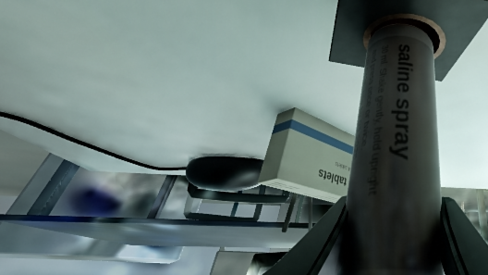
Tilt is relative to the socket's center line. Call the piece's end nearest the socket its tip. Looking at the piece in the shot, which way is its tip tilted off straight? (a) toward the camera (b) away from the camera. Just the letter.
b
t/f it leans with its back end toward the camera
true
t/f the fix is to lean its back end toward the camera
false
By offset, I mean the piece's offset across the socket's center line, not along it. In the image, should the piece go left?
No
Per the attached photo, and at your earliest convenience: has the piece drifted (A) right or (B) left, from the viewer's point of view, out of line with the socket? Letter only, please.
B
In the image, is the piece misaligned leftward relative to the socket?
Yes
